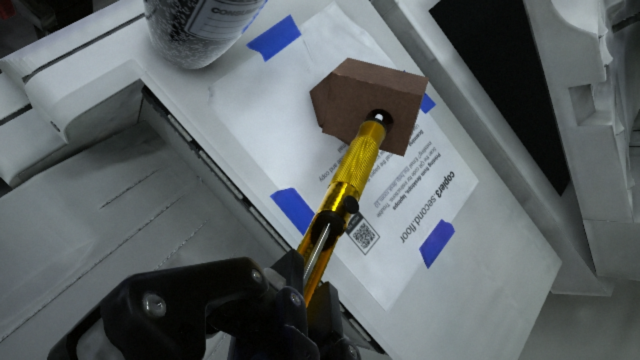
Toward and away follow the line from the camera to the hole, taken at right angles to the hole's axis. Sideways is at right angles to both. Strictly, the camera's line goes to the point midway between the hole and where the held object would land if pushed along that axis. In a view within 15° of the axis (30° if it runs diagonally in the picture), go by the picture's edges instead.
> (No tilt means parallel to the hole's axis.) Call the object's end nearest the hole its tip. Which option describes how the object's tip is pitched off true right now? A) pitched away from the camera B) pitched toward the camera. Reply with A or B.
B
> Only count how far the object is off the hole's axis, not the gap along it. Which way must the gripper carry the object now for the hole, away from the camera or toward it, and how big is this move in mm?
Away from the camera, 8 mm.
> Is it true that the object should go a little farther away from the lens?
Yes
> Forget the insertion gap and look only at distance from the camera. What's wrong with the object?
Too close to the camera.
